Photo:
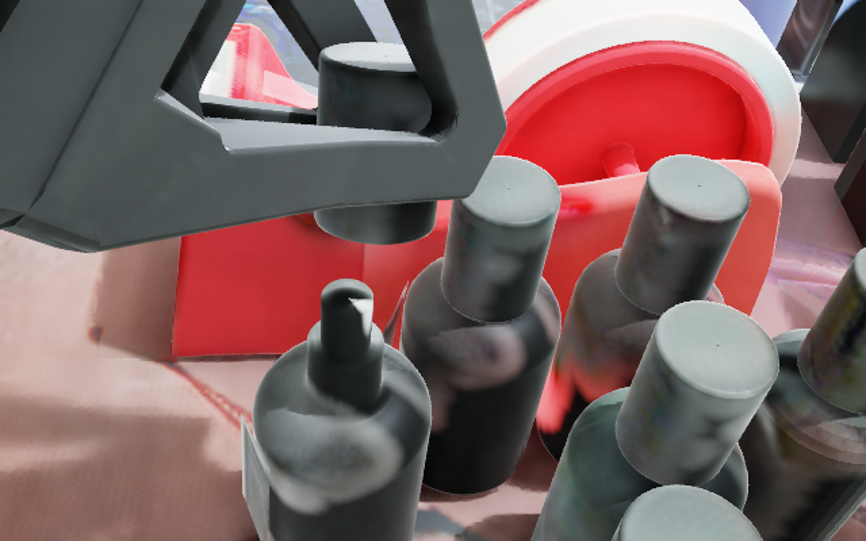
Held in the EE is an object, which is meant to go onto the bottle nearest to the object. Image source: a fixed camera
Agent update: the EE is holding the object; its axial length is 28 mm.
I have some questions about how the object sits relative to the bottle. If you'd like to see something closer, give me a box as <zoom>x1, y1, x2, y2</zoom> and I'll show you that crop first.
<zoom>190, 90, 530, 430</zoom>
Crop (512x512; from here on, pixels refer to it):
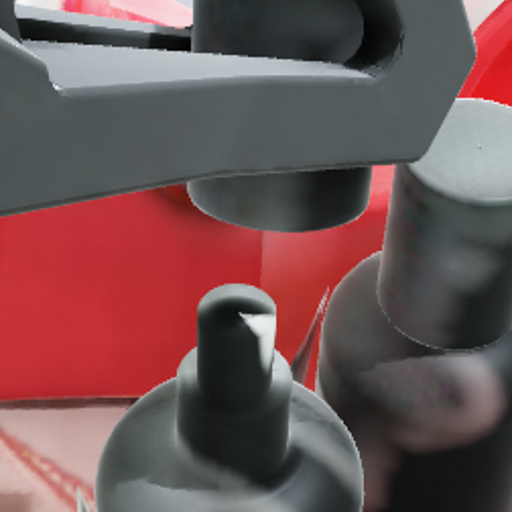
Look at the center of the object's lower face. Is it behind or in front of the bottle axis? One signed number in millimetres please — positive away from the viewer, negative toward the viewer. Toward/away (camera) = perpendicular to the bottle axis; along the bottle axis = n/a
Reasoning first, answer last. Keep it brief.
Lower end at (278, 196), bottle at (237, 312)
Gap along the axis ≈ 9.6 mm
Pushed straight on, it lands at (274, 256)
Its miss has a component of 57.6 px away from the viewer
Scale that way ≈ 6.21 px/mm
Offset = 57.6 / 6.21 = 9.3 mm
Answer: +9.3
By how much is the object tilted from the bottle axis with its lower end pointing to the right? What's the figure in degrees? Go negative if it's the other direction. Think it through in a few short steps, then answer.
Lower end at (278, 196)
20 mm back along its center line: (289, 24)
If it were straight, that would be at (287, 53)
The difference has a component of 1.3 px to the right
At about 9.51 px/mm, that's 1.3 / 9.51 = 0.1 mm
Its upper end leans asin(0.1 / 20) = 0° that way
Answer: 0
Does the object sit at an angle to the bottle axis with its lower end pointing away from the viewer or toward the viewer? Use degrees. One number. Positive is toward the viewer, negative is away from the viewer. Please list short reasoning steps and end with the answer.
If it were straight, the object would be seen about 48° from end-on
It's seen about 67° from end-on
Its upper end leans 67 - 48 = 19° away from the viewer, so its lower end points toward the viewer
Answer: +19
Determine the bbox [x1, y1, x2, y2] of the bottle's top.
[196, 283, 277, 342]
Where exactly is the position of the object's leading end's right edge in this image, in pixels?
(369, 202)
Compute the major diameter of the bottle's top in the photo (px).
80 px
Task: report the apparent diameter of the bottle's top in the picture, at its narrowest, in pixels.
58 px
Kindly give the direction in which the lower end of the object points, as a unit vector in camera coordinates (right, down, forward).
[-0.09, 0.90, 0.44]
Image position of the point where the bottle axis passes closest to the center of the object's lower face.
(239, 252)
